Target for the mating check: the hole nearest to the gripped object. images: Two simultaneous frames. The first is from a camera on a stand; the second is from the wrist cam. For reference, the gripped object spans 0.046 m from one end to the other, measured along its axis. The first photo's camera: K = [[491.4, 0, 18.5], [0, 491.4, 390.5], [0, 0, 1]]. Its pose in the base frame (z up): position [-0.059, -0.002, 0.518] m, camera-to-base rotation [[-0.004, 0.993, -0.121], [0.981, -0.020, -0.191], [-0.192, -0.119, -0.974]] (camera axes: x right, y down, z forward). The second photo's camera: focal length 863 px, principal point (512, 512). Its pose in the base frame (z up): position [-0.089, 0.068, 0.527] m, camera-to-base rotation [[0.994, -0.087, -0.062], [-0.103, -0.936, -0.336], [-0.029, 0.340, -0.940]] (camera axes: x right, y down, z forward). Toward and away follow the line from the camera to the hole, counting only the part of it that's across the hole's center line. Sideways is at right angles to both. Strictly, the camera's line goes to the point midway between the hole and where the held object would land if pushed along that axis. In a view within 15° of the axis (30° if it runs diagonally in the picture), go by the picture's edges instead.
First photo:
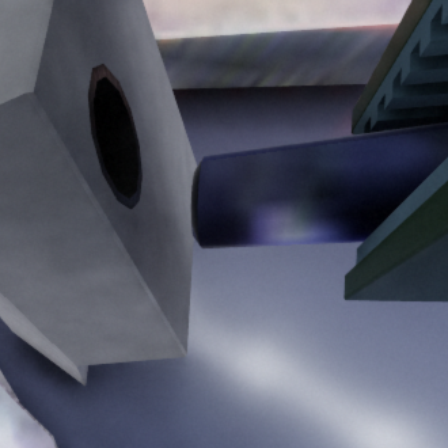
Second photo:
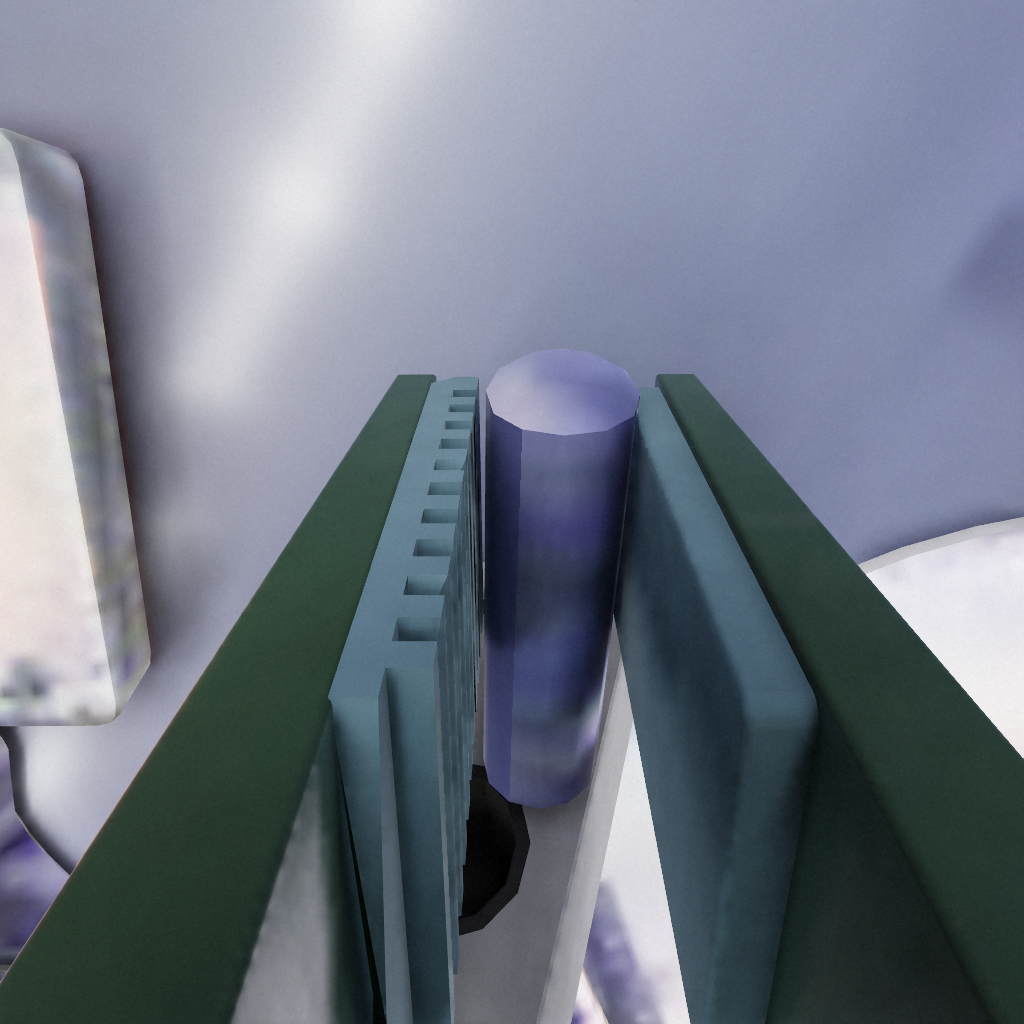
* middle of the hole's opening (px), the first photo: (118, 140)
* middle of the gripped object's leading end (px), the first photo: (195, 204)
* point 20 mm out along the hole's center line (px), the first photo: (262, 91)
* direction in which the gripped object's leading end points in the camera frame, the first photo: [-0.90, -0.08, 0.43]
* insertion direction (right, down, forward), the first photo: [-0.84, 0.05, 0.54]
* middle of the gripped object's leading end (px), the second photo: (539, 765)
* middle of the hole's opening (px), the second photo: (443, 843)
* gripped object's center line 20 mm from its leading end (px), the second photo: (546, 626)
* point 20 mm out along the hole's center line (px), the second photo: (415, 745)
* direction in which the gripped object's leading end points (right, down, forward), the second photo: [-0.02, 0.83, 0.56]
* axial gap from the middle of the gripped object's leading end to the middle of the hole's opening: 10.5 mm
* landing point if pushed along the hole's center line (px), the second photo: (545, 814)
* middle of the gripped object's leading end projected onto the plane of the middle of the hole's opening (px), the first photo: (125, 221)
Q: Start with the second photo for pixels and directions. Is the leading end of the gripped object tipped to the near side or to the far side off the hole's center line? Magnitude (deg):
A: 7° to the near side
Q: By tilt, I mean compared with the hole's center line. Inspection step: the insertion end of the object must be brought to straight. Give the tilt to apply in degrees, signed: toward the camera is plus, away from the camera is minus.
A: -7°
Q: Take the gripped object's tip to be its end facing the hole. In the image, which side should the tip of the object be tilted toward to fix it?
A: Right
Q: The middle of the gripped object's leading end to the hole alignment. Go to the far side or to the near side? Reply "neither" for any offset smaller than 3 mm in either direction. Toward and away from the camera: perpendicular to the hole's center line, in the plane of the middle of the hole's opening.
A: neither
